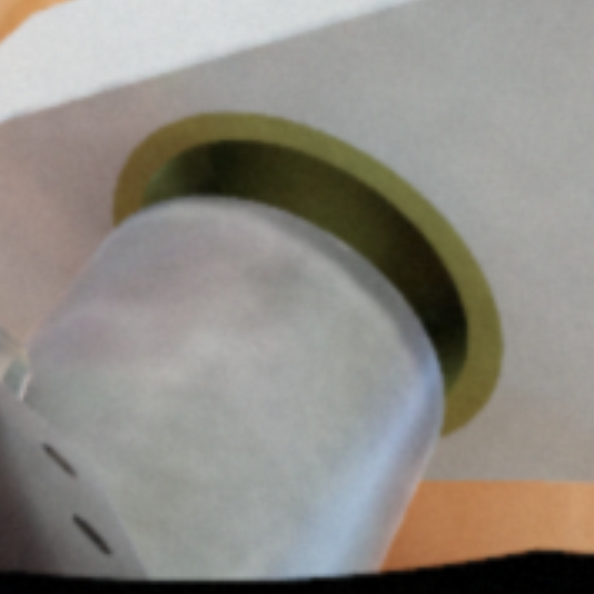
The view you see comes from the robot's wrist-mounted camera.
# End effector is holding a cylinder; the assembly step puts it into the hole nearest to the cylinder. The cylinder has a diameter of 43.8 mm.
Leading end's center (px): [255, 354]
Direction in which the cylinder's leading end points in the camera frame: [0.52, -0.48, 0.71]
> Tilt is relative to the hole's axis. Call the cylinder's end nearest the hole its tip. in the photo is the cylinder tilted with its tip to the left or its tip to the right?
left
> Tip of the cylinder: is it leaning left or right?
Left.
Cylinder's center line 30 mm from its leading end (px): [141, 535]
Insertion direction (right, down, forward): [0.58, -0.53, 0.62]
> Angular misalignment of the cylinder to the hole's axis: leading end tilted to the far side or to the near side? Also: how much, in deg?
Far side, 6 degrees
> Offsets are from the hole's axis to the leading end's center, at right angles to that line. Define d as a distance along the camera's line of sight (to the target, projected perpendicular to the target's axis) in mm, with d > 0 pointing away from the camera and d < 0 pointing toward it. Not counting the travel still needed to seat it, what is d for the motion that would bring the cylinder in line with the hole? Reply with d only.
3
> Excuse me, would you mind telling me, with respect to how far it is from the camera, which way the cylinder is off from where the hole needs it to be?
Too near the camera
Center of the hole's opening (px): [291, 287]
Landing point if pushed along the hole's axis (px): [308, 278]
